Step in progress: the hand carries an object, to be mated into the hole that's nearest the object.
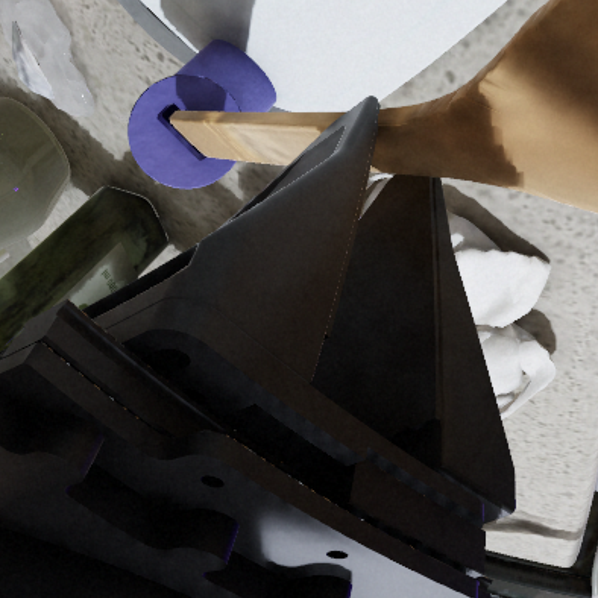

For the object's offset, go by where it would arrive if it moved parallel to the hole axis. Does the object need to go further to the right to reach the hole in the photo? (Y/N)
N
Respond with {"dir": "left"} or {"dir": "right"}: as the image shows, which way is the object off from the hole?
{"dir": "right"}
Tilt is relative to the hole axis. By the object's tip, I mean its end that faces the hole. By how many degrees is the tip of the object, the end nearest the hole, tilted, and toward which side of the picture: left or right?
16° to the left
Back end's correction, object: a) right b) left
b
